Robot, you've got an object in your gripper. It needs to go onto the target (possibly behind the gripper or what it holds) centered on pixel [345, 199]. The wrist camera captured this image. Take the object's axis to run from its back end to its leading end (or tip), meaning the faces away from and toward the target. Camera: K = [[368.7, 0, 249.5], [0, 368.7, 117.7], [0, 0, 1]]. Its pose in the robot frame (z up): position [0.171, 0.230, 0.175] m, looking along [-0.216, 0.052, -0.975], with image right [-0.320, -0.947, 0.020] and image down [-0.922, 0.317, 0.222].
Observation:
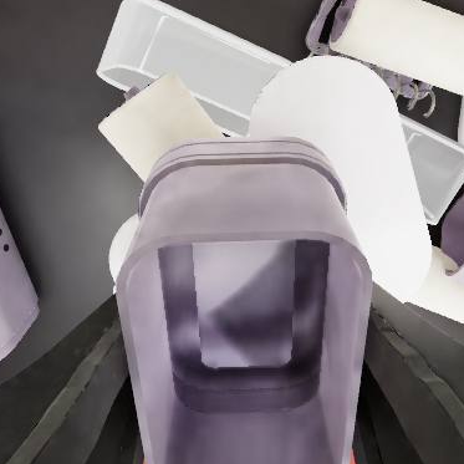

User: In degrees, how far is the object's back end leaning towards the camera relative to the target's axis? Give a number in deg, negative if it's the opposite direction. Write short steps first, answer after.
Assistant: If it were straight, the object would be seen about 35° from end-on
It's seen about 42° from end-on
Its back end leans 42 - 35 = 7° further from the camera, so its leading end points nearer to the camera
=> -7
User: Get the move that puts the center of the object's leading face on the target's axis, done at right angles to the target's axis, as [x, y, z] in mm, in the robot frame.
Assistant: [-5.3, -32.8, 0.0]
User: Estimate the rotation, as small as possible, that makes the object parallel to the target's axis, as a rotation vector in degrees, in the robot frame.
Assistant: [2, 7, 0]
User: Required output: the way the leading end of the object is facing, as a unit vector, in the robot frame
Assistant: [0.12, -0.03, -0.99]
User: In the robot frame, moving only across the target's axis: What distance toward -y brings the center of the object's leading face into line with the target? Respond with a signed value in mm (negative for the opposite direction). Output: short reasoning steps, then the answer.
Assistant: Move to the right ≈ 32.9 mm, along [-0.03, -1.00, 0.00]
Move further from the camera ≈ 4.3 mm, along [-1.00, 0.03, 0.00]
y: 32.9 × -1.0 + 4.3 × 0.03 = -32.8 mm
=> 32.8
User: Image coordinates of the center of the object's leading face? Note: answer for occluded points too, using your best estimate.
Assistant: (244, 267)
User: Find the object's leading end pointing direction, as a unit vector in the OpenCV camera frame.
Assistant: [-0.03, -0.34, 0.94]
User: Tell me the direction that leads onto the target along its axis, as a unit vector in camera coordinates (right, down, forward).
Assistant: [-0.02, -0.22, 0.97]
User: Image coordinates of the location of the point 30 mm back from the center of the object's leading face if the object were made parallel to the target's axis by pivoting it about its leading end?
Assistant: (245, 374)
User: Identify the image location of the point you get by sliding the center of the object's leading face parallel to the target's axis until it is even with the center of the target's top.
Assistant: (244, 216)
